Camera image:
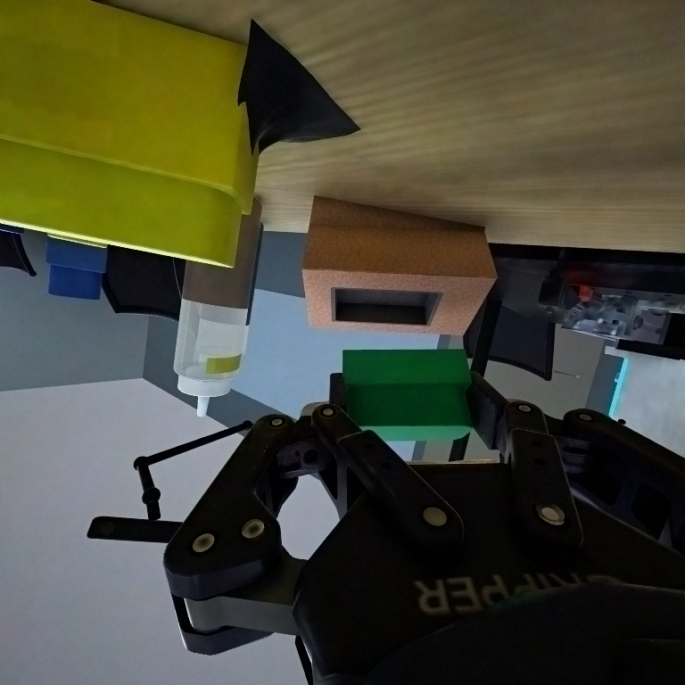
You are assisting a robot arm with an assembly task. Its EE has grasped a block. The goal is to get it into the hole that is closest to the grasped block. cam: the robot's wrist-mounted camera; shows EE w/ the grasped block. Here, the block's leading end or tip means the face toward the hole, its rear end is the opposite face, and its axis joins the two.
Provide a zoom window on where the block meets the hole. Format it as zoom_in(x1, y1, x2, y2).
zoom_in(290, 200, 530, 440)
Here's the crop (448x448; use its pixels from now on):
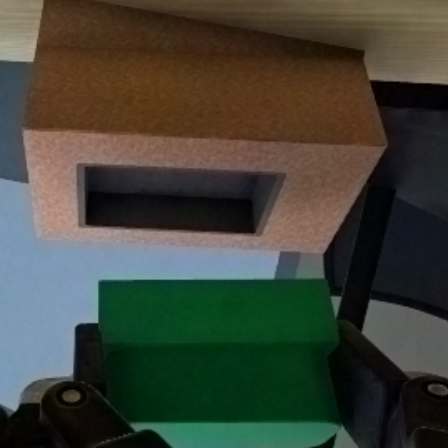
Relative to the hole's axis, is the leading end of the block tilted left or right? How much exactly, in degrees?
Left, 3 deg
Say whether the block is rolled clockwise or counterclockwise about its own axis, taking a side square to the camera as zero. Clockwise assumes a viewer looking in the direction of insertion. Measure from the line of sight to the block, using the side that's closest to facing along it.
Clockwise
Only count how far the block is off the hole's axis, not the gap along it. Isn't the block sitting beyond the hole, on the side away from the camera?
No
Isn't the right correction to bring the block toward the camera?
No
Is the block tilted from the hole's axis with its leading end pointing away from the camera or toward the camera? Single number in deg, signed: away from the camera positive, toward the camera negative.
-3
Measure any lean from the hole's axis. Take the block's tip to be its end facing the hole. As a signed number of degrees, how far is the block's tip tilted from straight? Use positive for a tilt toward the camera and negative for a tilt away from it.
+3°
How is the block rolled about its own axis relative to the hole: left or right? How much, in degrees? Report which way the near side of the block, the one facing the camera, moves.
Left, 1 deg
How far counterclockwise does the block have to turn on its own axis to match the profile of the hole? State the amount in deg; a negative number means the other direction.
-1
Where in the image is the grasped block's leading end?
[204, 305]
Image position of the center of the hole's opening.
[175, 202]
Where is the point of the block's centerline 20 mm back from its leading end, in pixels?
[211, 369]
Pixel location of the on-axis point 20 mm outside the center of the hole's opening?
[175, 247]
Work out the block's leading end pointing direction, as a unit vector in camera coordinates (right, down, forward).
[-0.01, -0.86, 0.51]
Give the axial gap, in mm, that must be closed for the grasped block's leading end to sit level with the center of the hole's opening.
48.7 mm
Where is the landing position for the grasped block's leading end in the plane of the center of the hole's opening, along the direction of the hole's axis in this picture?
[198, 180]
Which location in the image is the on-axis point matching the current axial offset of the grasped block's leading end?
[177, 322]
